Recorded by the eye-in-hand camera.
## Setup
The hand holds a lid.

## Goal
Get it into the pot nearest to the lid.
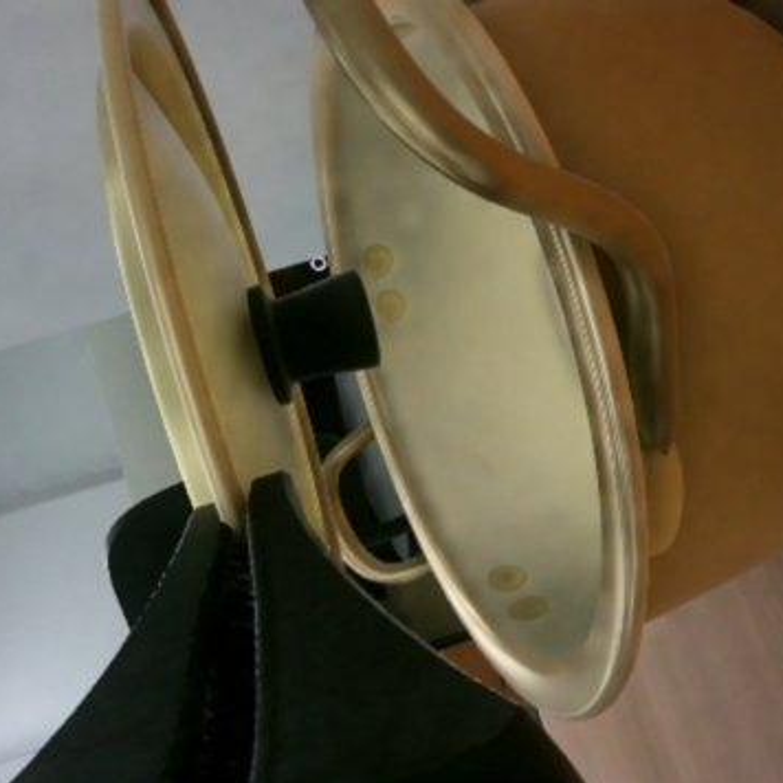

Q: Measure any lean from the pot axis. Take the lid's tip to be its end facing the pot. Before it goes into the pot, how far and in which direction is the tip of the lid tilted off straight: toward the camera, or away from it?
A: 11° toward the camera
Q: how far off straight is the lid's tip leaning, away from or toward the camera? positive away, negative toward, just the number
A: -11°
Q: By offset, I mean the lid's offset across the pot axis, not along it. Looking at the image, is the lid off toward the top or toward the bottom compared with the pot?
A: It's off toward the top of the image.
